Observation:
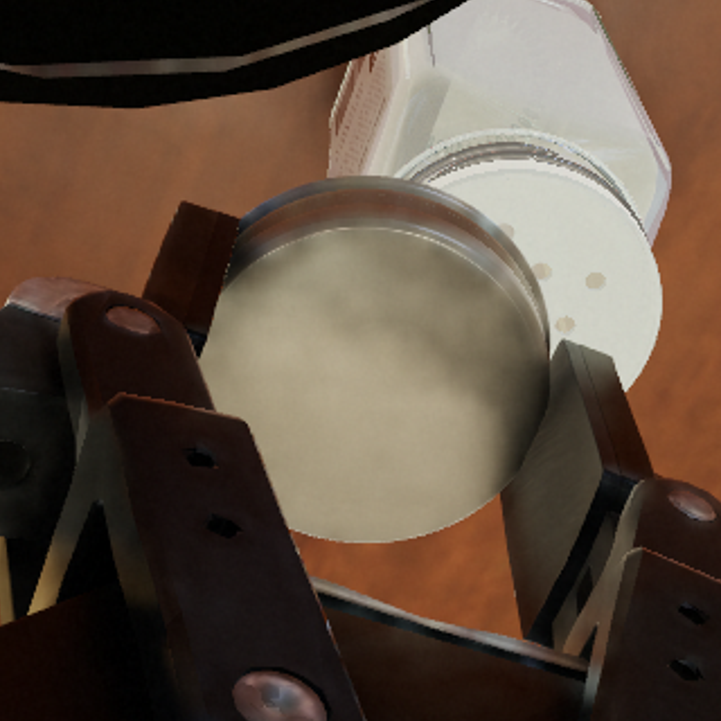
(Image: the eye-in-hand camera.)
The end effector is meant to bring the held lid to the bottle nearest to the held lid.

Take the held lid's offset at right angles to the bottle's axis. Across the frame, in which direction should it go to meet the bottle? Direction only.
right

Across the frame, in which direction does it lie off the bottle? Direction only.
left

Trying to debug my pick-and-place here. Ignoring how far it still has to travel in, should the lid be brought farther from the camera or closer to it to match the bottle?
Farther

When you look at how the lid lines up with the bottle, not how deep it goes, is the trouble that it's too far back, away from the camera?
No

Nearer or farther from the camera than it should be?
nearer
